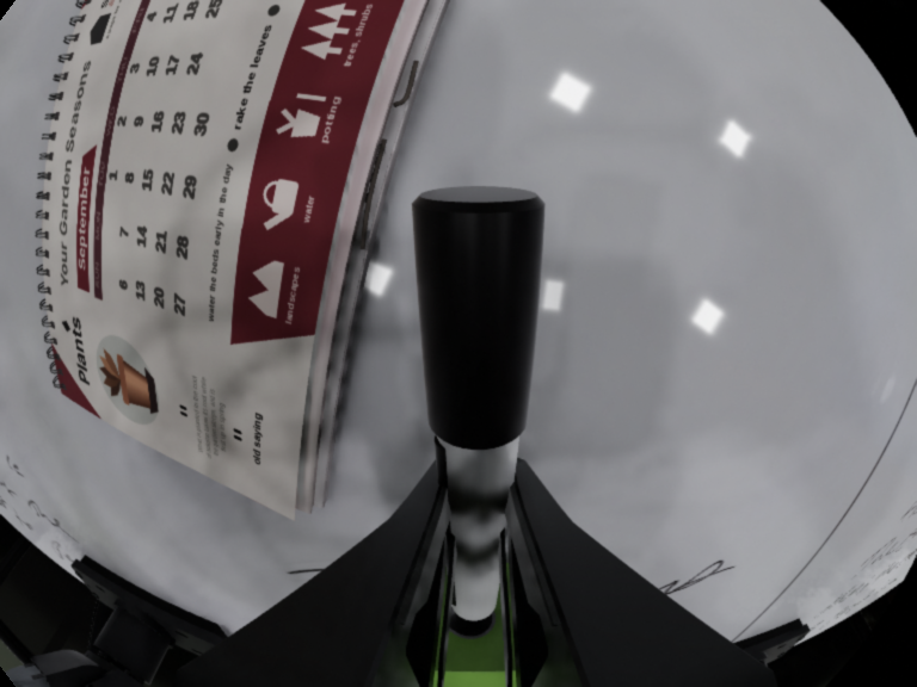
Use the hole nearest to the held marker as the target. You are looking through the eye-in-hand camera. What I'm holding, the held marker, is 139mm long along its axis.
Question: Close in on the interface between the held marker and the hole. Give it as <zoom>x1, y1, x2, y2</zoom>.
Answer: <zoom>350, 450, 570, 670</zoom>
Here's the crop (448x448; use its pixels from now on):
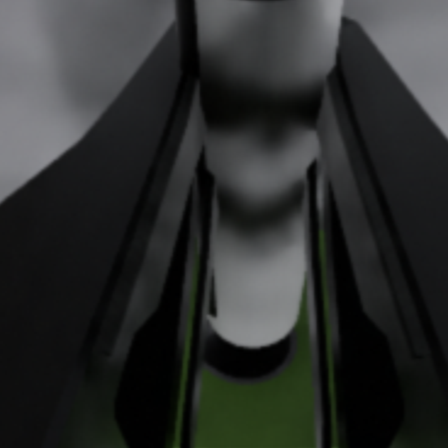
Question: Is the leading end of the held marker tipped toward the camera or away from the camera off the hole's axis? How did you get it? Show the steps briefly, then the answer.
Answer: If it were straight, the held marker would be seen about 30° from end-on
It's seen about 21° from end-on
Its back end leans 30 - 21 = 9° toward the camera, so its leading end points away from the camera
Answer: Away
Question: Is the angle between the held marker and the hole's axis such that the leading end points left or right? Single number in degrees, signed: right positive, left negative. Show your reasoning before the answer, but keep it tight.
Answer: Leading end at (252, 310)
50 mm back along its center line: (256, 182)
If it were straight, that would be at (255, 142)
The difference has a component of 0.8 px right
At about 7.15 px/mm, that's 0.8 / 7.15 = 0.1 mm
Its back end leans asin(0.1 / 50) = 0° that way
Answer: 0
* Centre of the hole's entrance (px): (244, 342)
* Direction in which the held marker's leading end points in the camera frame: [0.02, 0.86, 0.50]
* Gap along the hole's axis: 14.0 mm
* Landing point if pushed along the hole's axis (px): (252, 342)
